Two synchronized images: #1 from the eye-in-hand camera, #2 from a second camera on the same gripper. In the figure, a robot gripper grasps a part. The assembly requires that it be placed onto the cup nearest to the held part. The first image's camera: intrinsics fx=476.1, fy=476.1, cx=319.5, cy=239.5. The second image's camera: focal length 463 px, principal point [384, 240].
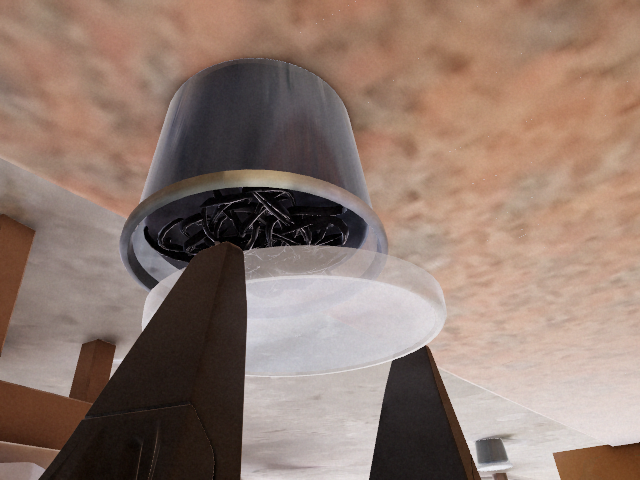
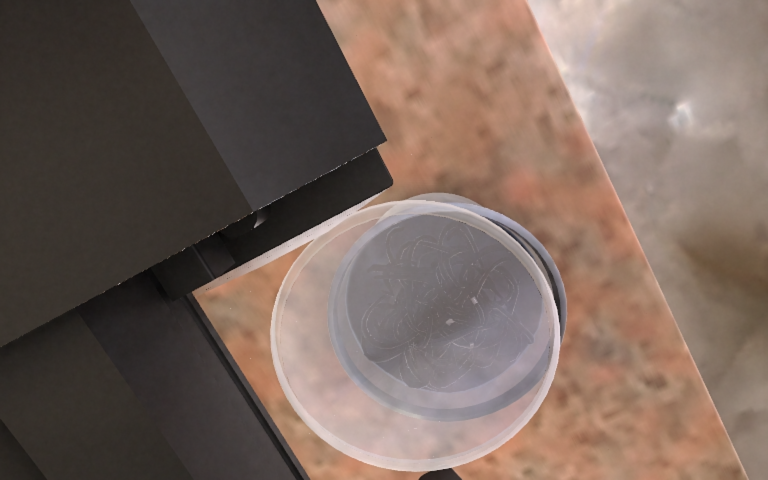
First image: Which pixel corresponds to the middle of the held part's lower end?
[296, 317]

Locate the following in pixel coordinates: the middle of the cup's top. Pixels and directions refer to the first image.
[258, 266]

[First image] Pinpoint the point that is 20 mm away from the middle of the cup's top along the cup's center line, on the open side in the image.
[257, 328]

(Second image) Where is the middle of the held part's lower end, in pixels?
[412, 338]

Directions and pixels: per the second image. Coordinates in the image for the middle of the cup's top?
[445, 321]

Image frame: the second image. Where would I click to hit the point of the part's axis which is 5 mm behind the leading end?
[413, 345]

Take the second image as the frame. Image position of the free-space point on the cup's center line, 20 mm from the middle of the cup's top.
[450, 352]

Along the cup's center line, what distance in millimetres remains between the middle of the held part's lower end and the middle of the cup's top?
17 mm

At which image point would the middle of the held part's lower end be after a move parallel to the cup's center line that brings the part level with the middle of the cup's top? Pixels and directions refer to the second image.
[412, 313]

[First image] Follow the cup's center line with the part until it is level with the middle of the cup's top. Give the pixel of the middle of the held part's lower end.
[295, 266]

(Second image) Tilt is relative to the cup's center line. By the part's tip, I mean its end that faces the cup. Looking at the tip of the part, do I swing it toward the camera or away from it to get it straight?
Toward

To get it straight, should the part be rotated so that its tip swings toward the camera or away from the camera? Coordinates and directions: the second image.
Toward the camera

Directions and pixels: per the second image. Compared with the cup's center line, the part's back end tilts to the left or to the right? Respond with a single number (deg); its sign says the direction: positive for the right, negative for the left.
1

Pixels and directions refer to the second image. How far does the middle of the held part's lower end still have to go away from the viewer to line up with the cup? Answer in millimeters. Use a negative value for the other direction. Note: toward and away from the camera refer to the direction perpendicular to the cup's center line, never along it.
4

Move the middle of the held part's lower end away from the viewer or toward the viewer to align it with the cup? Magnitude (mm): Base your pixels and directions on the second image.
away, 4 mm
